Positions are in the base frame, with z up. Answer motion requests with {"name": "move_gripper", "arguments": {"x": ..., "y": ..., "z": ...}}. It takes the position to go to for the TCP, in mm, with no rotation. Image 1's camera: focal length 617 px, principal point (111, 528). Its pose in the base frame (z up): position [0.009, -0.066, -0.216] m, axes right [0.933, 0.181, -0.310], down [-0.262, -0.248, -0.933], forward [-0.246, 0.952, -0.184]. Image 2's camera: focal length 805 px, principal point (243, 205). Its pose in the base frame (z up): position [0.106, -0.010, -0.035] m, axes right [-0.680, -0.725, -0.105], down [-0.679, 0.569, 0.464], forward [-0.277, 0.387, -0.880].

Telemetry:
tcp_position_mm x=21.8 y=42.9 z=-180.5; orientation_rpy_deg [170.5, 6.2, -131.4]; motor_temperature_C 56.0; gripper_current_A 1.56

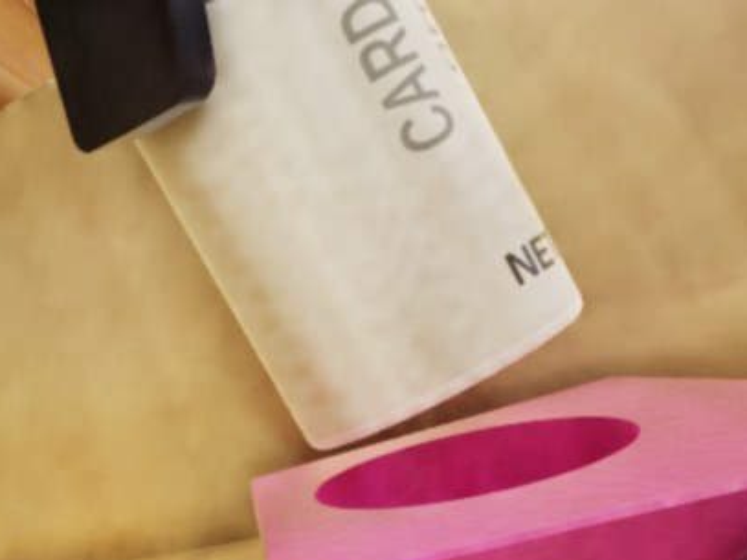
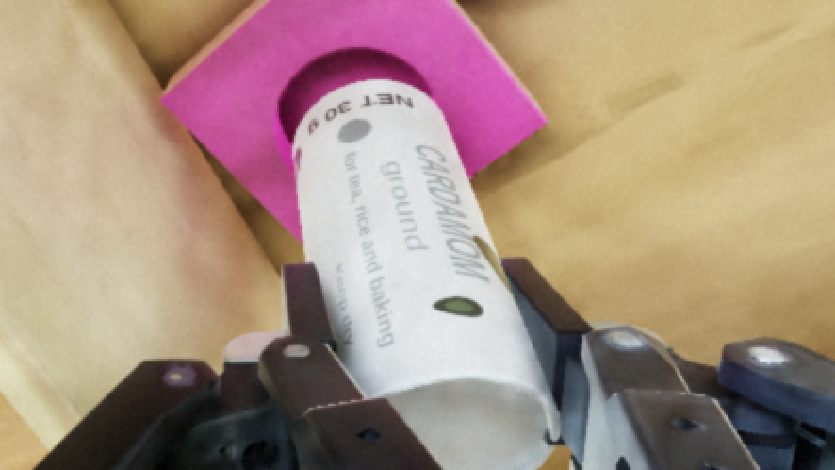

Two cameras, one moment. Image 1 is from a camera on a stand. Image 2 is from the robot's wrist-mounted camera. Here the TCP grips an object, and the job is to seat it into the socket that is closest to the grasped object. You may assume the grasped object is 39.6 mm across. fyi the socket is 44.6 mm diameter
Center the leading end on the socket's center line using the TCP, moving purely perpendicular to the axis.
{"name": "move_gripper", "arguments": {"x": 23.4, "y": 45.8, "z": -180.5}}
